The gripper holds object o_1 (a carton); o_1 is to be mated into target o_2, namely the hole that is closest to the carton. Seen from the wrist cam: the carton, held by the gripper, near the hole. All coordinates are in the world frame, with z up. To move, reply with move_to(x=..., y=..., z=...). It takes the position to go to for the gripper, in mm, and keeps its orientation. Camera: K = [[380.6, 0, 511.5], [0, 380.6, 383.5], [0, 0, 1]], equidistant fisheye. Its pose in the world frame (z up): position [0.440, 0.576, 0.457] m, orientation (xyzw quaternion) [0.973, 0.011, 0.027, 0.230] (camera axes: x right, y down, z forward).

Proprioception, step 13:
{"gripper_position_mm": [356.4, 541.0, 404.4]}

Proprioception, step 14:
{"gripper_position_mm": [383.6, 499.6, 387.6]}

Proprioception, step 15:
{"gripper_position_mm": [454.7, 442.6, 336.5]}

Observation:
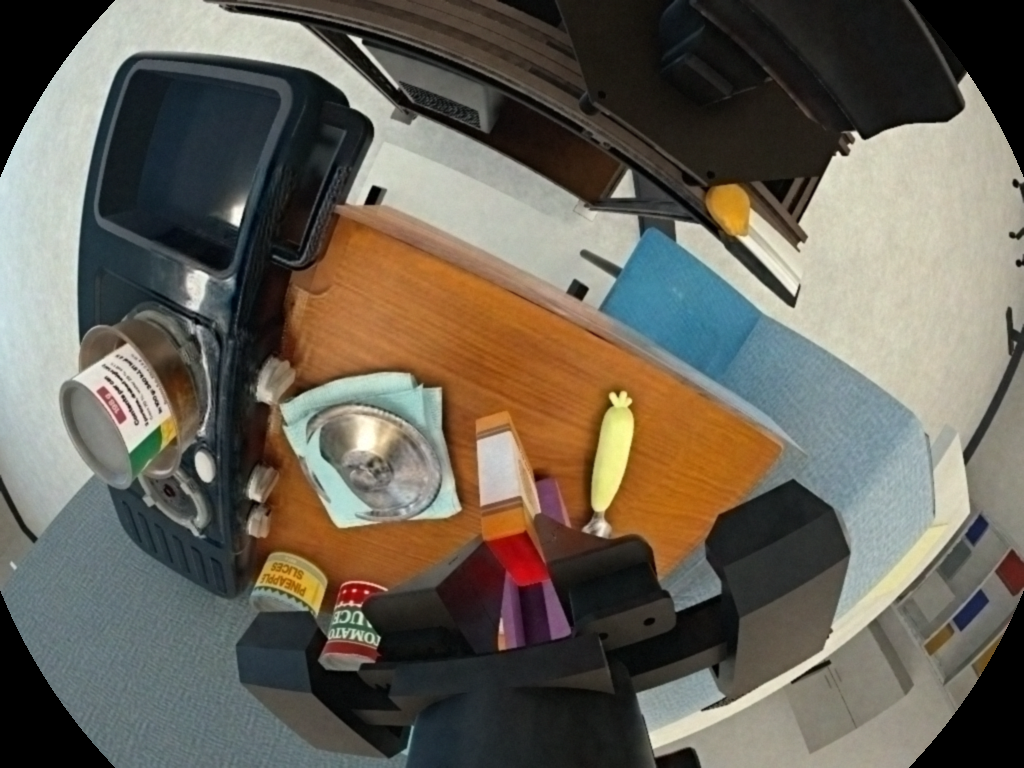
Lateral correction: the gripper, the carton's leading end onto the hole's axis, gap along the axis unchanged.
move_to(x=445.5, y=433.8, z=362.3)
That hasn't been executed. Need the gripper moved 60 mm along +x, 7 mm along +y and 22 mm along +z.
move_to(x=514.7, y=449.6, z=358.5)
